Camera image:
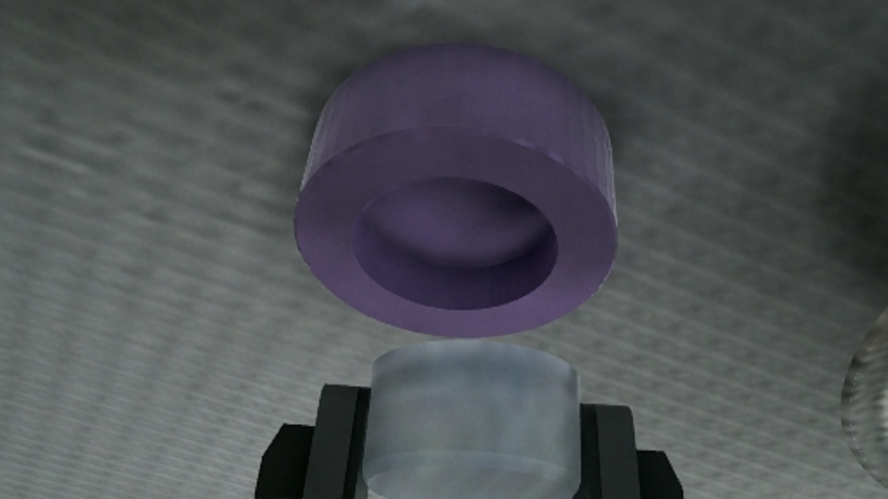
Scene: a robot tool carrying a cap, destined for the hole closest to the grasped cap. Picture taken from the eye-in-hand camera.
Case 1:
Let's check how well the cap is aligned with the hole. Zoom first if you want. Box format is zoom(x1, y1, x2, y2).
zoom(280, 20, 740, 480)
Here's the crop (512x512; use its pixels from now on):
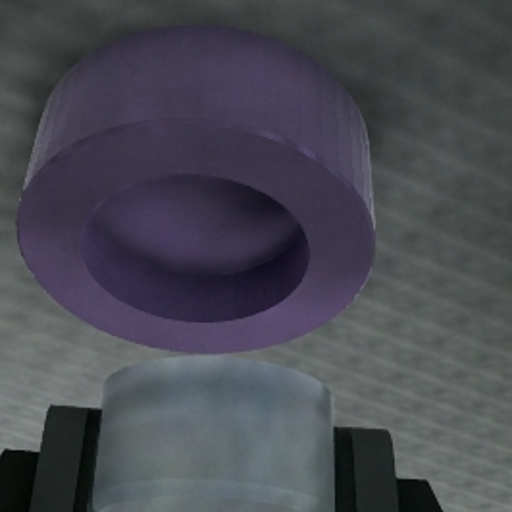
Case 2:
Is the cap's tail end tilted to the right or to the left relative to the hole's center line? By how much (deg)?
1.2 deg right
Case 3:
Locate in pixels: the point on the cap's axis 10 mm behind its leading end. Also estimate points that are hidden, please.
(213, 473)
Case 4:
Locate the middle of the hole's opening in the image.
(193, 255)
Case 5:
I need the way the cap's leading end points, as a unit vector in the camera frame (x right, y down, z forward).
[0.06, -0.88, 0.47]
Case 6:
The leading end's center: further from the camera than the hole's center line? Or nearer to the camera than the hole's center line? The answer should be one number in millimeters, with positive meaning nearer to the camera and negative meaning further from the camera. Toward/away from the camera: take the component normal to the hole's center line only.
0
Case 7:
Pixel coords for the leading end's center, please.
(216, 399)
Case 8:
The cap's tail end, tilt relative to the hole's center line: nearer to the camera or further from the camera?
Further
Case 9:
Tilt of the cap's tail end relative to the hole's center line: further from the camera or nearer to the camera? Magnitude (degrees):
11.4 deg further
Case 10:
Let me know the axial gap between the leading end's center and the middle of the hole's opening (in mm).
25
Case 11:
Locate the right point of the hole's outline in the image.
(308, 264)
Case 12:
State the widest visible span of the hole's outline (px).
230
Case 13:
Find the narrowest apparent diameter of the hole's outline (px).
147
